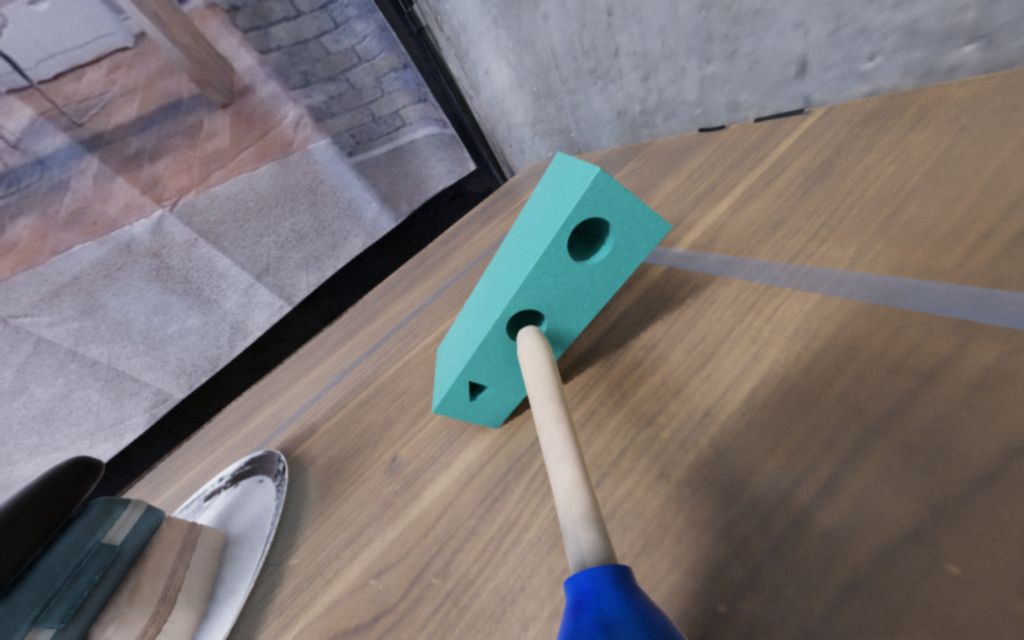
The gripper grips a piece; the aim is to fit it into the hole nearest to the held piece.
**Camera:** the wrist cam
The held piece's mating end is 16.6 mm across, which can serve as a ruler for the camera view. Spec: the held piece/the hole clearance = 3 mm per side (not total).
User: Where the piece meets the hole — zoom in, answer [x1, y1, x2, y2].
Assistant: [450, 270, 600, 420]
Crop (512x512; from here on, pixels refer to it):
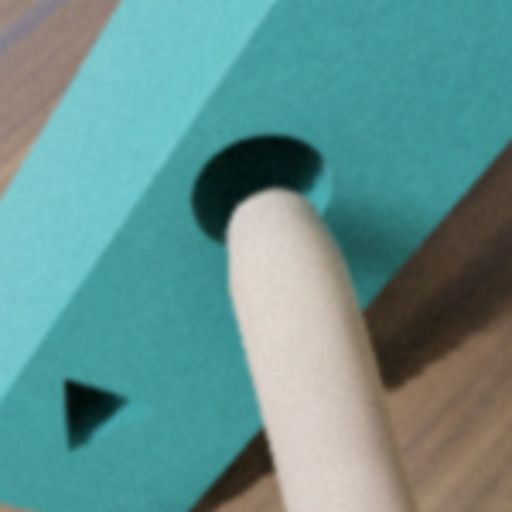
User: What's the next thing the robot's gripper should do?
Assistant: It's lined up and straight, so push it straight in.
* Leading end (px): [271, 218]
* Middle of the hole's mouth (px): [262, 195]
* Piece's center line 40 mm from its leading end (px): [326, 415]
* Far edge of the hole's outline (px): [279, 246]
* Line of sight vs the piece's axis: 37.8 degrees
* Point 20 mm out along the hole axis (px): [289, 277]
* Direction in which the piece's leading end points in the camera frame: [-0.12, -0.55, 0.83]
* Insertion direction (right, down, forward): [-0.15, -0.57, 0.81]
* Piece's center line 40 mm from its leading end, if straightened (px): [336, 418]
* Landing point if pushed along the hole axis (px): [263, 195]
